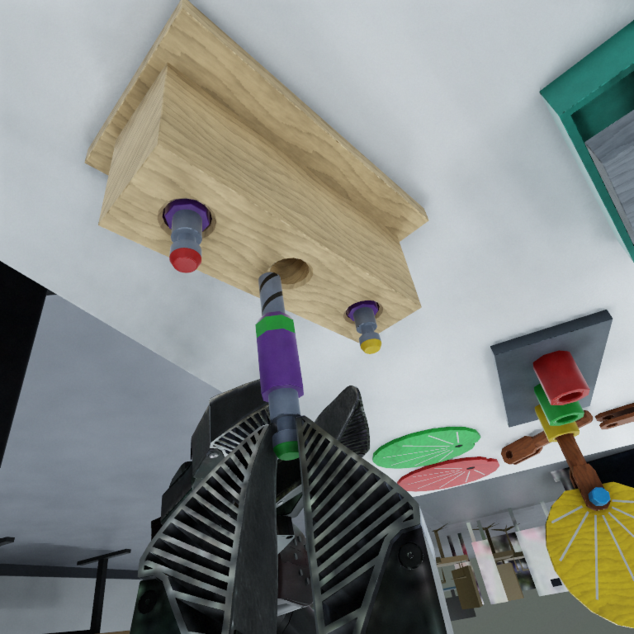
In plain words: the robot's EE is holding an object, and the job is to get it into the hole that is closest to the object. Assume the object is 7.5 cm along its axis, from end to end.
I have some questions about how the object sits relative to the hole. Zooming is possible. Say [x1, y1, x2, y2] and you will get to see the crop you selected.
[190, 150, 360, 320]
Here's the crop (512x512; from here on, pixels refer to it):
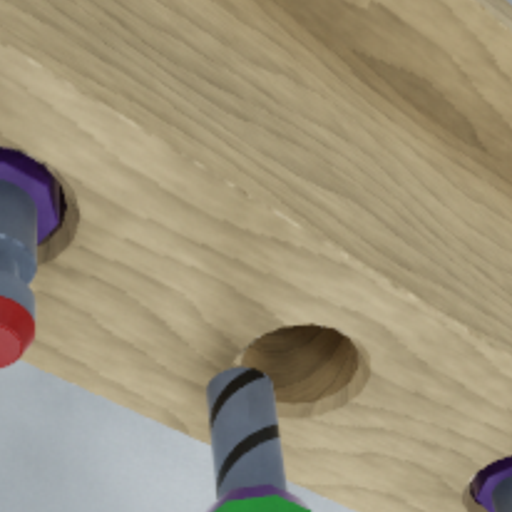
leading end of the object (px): (237, 373)
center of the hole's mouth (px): (301, 373)
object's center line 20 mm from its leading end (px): (251, 492)
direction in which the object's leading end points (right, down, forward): [-0.15, -0.81, 0.57]
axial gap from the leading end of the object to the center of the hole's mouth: 2 mm
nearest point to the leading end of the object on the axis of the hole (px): (302, 381)
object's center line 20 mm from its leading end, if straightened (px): (249, 492)
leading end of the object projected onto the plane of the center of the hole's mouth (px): (236, 364)

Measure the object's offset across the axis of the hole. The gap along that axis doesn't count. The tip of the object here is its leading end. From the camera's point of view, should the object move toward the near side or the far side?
Toward the far side.

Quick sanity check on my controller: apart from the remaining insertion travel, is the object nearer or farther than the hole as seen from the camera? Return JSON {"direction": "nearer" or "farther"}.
{"direction": "nearer"}
